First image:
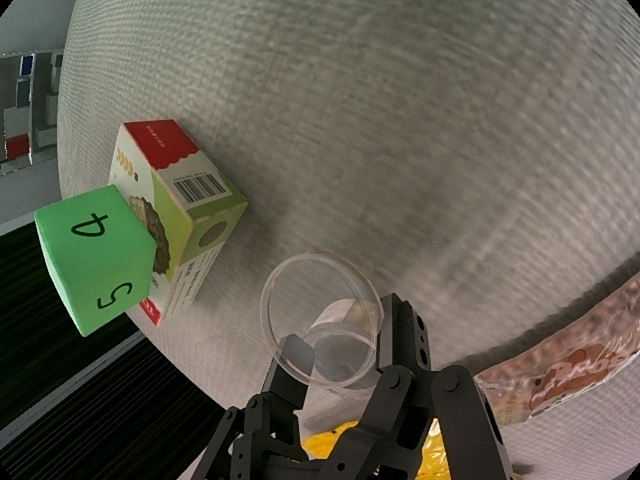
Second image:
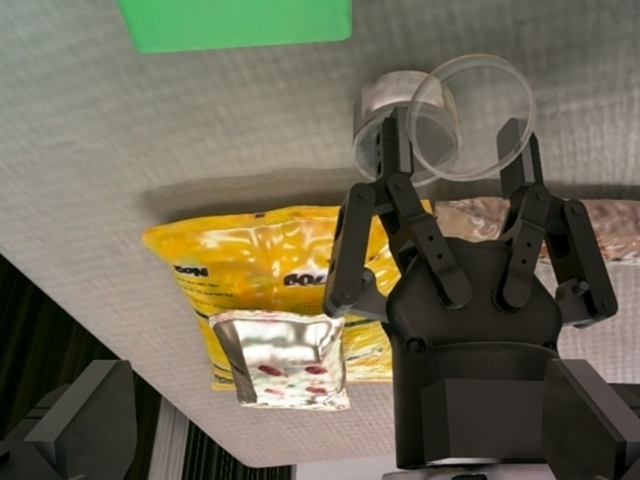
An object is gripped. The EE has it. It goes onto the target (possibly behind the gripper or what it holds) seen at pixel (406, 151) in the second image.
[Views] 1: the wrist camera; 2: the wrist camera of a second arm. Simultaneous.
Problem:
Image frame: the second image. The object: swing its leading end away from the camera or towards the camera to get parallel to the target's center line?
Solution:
towards

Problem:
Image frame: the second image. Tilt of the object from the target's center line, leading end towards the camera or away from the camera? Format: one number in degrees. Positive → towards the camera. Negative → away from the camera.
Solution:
-19

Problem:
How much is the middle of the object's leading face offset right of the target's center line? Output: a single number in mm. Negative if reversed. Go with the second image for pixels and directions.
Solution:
33.1

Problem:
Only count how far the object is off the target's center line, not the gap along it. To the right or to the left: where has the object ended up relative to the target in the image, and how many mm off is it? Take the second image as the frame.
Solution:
To the right, 33.1 mm

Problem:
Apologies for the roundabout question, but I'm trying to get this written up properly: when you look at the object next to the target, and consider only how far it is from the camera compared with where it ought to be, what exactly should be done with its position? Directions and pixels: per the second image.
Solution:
Move it farther from the camera

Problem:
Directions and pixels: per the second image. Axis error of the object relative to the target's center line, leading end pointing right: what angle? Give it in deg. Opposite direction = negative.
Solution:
-12

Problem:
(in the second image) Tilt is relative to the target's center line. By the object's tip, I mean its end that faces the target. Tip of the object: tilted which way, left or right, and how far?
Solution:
12° to the left
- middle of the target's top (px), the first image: (342, 368)
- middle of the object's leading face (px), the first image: (319, 321)
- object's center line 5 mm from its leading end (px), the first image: (312, 323)
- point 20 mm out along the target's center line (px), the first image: (328, 394)
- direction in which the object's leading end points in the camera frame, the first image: [0.54, 0.02, 0.84]
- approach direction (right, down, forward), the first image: [0.42, -0.35, 0.84]
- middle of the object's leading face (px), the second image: (469, 117)
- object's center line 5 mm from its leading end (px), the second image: (472, 121)
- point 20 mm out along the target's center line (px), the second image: (409, 178)
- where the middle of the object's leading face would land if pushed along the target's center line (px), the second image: (466, 101)
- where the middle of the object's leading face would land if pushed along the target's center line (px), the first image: (329, 306)

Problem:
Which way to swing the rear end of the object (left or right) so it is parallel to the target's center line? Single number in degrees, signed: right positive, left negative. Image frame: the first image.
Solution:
16

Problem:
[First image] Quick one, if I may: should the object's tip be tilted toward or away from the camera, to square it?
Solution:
Toward
